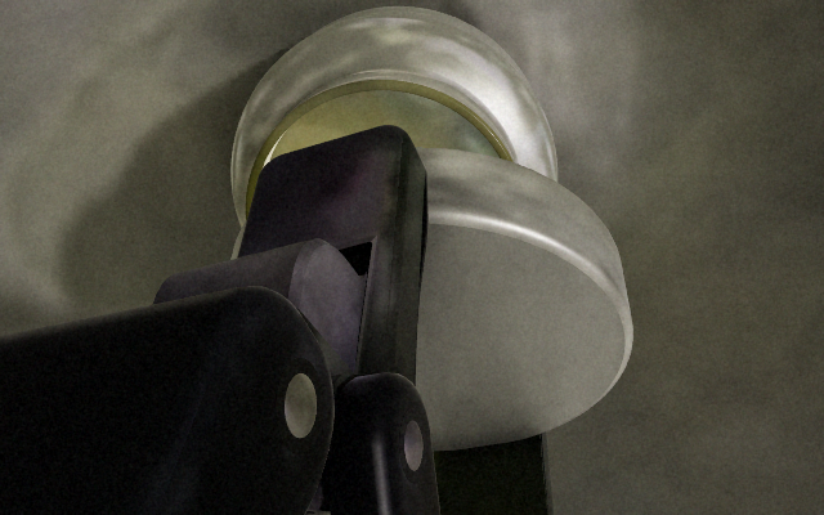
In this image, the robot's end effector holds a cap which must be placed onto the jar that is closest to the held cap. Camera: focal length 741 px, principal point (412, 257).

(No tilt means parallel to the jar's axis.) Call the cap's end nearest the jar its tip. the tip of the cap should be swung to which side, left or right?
right
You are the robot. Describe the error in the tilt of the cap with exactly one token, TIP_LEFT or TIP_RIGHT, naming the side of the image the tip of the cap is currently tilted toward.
TIP_LEFT
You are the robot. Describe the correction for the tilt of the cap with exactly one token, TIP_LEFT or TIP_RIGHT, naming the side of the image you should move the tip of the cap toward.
TIP_RIGHT
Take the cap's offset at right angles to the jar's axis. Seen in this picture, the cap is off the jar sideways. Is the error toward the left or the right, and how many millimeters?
Toward the right, 10 mm
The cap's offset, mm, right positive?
10 mm
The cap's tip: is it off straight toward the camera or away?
Toward, by 26.8°.
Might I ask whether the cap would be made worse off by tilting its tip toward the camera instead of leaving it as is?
Yes
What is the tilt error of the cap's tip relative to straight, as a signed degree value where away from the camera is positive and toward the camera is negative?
-26.8°
